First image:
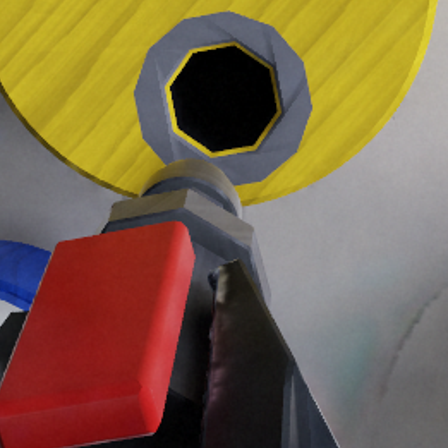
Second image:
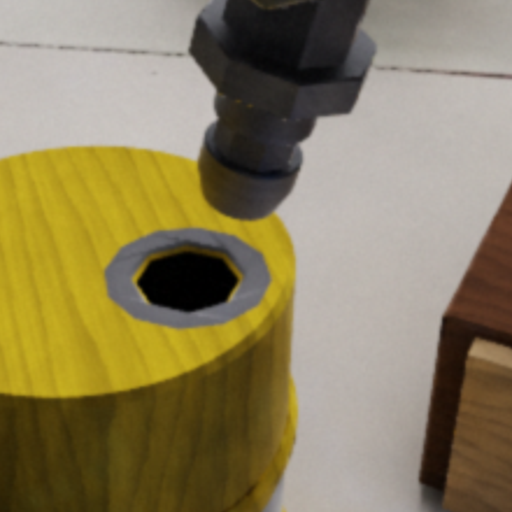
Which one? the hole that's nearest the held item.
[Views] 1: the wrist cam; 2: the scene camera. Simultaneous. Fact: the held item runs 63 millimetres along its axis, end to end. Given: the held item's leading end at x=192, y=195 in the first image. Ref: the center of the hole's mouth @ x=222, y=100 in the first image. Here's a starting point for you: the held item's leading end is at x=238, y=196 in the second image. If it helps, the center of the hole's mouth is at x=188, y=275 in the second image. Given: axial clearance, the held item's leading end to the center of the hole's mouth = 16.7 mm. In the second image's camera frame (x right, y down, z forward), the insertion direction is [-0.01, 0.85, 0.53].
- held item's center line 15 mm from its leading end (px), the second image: x=269, y=96

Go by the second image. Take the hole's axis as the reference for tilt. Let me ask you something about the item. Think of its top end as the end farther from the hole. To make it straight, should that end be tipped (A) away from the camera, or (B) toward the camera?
A

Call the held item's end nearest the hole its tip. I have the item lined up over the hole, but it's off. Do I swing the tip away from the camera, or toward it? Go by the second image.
Toward the camera.

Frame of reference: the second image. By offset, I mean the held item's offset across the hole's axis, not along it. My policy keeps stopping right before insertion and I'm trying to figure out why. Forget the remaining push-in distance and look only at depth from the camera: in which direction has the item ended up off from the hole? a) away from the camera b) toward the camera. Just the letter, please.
b

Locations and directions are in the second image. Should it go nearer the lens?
No

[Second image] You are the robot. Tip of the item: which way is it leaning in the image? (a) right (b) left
b

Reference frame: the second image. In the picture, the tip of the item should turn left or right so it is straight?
right
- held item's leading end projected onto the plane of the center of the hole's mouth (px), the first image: x=208, y=168
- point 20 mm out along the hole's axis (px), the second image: x=186, y=147
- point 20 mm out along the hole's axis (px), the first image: x=204, y=126
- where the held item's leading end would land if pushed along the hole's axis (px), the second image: x=237, y=303
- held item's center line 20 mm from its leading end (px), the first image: x=173, y=280

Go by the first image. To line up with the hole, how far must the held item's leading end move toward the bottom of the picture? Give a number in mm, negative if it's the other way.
-9

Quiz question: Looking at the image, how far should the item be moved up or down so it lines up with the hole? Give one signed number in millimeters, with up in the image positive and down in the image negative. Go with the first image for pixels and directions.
+9 mm
